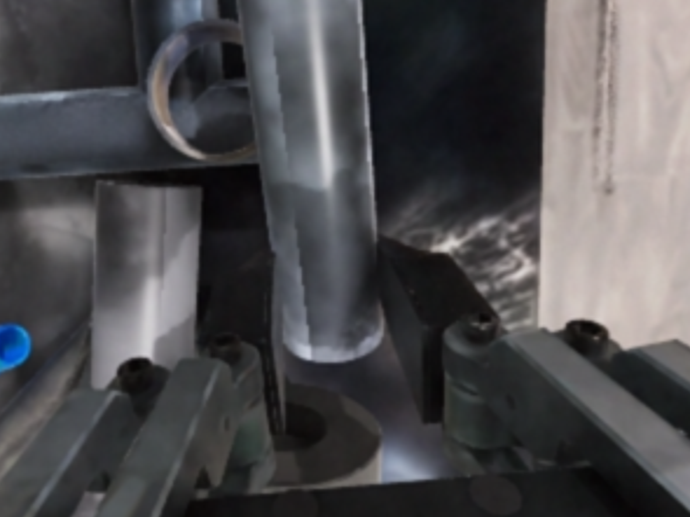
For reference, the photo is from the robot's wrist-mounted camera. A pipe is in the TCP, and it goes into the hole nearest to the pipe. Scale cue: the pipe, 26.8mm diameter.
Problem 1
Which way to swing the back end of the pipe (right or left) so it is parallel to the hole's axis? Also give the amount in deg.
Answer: Right, 7°

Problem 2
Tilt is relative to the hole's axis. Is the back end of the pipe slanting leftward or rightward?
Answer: It slants leftward.

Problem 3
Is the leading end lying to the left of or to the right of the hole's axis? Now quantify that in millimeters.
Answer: Right, 14.5 mm

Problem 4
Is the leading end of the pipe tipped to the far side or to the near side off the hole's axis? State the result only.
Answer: Far side

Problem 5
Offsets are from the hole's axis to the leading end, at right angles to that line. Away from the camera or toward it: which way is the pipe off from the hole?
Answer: toward
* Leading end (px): (332, 334)
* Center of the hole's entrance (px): (280, 424)
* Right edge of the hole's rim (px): (328, 426)
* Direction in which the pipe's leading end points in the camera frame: [0.13, 0.94, 0.32]
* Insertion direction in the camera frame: [-0.01, 0.99, 0.12]
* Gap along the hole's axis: 29.4 mm
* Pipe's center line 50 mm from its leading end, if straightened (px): (336, 149)
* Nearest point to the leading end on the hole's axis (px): (280, 327)
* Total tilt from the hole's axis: 14°
